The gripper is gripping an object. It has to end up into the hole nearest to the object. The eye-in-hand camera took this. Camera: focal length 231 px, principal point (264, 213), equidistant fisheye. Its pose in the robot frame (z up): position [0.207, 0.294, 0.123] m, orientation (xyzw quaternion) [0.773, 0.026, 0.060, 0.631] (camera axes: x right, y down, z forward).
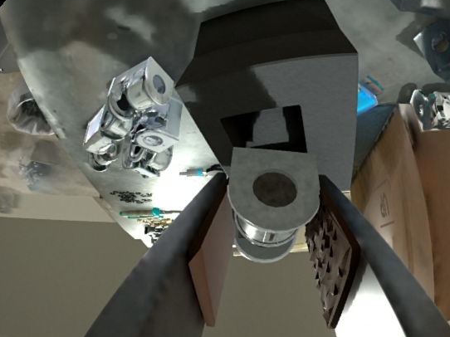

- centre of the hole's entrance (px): (269, 145)
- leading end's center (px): (268, 180)
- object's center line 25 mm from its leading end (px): (268, 239)
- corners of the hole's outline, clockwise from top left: (219, 118), (300, 104), (309, 169), (248, 176)
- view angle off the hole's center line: 45°
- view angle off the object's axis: 55°
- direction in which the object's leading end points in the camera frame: [0.02, -0.89, 0.45]
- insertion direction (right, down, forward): [0.04, -0.88, 0.47]
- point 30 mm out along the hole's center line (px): (267, 202)
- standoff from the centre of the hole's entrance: 19 mm
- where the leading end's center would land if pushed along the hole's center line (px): (270, 146)
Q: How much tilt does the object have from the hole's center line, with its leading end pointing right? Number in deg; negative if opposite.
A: -1
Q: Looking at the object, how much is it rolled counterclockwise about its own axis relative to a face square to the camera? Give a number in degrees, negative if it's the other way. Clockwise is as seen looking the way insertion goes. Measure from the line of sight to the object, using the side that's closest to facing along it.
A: -6
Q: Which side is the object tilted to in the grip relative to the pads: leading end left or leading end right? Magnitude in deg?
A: 0°
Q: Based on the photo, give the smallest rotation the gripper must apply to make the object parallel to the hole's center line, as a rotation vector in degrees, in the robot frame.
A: [-1, -1, 0]
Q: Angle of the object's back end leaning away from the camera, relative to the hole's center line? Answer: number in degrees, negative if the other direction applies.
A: 1
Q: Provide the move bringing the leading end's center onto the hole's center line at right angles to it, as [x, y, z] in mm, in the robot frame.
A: [-0.2, 0.2, -0.1]
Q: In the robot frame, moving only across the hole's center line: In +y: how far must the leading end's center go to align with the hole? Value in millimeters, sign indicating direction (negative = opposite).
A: 0
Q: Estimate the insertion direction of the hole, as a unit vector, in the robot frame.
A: [0.13, -0.27, -0.95]
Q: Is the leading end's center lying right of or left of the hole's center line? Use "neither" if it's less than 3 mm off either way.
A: neither
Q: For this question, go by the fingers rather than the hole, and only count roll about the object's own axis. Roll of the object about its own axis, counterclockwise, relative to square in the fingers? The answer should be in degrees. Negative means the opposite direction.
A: -5
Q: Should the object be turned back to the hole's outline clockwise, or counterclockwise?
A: counterclockwise
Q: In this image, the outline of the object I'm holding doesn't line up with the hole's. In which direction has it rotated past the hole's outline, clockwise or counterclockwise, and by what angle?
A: Clockwise, 19°.
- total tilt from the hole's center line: 2°
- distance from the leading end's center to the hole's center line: 0 mm
